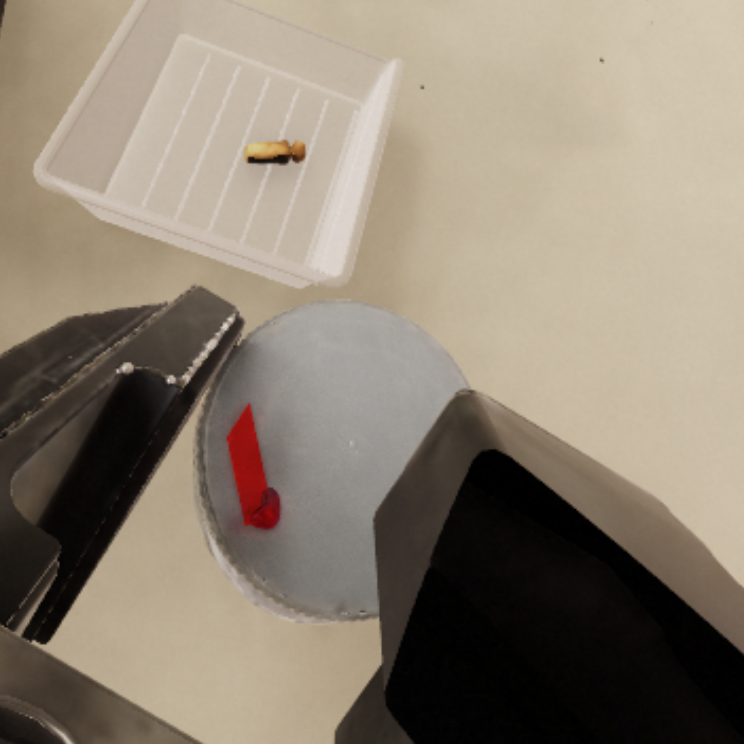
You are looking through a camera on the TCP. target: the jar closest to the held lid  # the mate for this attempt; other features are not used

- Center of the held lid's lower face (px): (338, 446)
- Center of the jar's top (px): (331, 490)
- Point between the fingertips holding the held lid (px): (348, 435)
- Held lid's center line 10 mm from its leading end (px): (354, 443)
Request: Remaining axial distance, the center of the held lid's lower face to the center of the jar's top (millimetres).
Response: Hard to tell from nearly end-on: about 0 to 6 mm. A look from the side would help.
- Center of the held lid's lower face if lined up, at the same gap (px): (336, 494)
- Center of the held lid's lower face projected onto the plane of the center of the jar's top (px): (332, 444)
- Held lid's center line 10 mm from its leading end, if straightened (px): (351, 452)
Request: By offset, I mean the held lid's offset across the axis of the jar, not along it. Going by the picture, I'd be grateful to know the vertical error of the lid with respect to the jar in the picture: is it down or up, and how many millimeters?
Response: Up, 7.9 mm
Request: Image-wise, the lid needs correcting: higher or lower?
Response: Lower
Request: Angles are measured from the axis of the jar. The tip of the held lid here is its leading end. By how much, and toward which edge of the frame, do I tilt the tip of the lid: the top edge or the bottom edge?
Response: 8° toward the top edge
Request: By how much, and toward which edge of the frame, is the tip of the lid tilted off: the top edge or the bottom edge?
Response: 8° toward the bottom edge
